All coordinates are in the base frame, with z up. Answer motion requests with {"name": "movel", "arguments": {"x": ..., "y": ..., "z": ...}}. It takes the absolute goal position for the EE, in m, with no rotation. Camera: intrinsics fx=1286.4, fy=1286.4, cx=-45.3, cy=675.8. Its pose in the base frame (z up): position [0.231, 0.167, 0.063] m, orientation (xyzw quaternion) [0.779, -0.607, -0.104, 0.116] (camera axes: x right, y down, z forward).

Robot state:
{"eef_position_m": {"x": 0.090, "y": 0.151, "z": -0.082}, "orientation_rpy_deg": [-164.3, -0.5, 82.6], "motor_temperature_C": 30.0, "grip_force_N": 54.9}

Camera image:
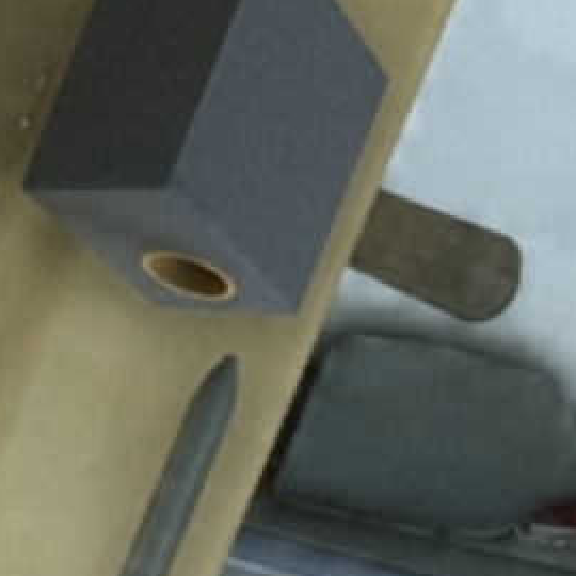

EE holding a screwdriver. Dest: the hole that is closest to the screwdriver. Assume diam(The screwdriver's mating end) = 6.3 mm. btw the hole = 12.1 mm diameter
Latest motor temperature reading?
30.0 C
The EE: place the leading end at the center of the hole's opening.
{"name": "movel", "arguments": {"x": 0.099, "y": 0.159, "z": -0.092}}
